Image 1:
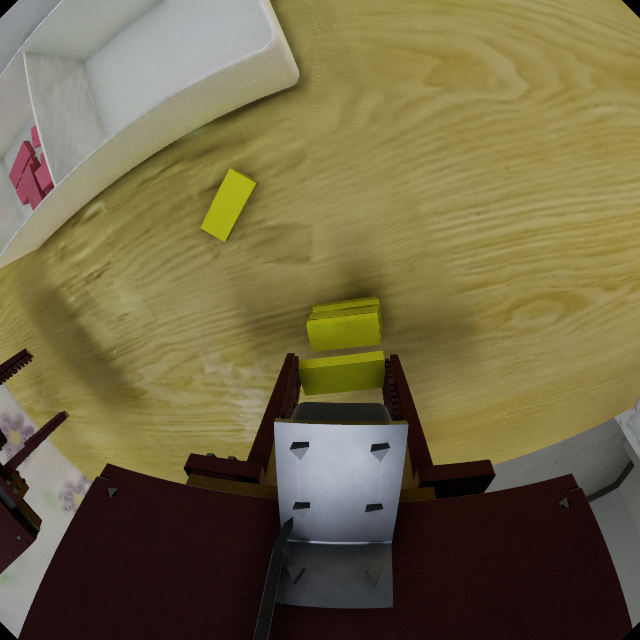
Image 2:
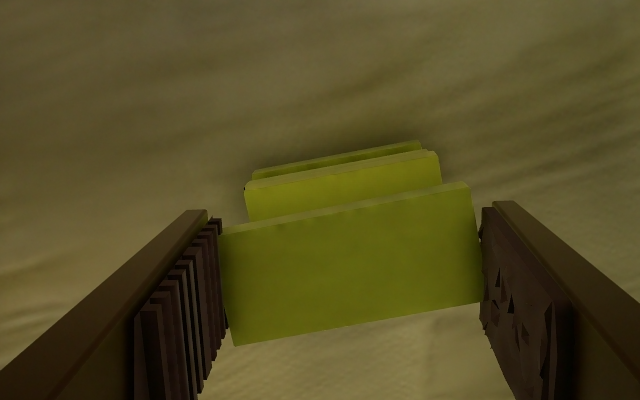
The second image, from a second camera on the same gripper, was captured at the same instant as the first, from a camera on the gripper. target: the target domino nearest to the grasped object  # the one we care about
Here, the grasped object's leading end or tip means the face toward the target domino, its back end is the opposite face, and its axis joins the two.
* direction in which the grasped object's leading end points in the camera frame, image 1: [0.07, -0.53, 0.85]
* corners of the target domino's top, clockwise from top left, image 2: (241, 190), (438, 153), (452, 240), (260, 274)
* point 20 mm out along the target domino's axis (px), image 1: (343, 354)
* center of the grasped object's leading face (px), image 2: (348, 258)
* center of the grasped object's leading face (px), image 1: (342, 369)
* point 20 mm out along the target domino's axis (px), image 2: (347, 239)
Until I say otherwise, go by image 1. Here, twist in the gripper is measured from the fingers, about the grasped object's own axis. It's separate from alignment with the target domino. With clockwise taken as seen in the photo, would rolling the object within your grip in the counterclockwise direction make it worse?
Yes
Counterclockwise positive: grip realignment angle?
-10°
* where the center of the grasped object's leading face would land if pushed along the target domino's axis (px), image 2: (348, 213)
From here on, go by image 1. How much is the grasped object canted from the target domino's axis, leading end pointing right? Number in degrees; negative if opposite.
0
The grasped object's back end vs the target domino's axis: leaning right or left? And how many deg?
0 degrees
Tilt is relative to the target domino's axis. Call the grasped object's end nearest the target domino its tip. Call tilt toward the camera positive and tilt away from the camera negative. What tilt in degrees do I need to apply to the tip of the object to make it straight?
-2°
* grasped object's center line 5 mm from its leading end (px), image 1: (342, 376)
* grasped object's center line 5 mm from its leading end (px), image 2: (348, 265)
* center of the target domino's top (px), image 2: (347, 215)
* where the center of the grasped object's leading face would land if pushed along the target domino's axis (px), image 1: (343, 336)
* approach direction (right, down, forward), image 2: [0.04, -0.22, 0.97]
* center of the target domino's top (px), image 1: (343, 335)
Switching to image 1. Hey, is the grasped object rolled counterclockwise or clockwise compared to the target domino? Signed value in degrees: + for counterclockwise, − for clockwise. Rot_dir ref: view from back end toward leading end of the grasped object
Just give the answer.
1
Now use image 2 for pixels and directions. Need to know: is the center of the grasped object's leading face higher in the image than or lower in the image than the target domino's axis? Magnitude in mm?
0 mm
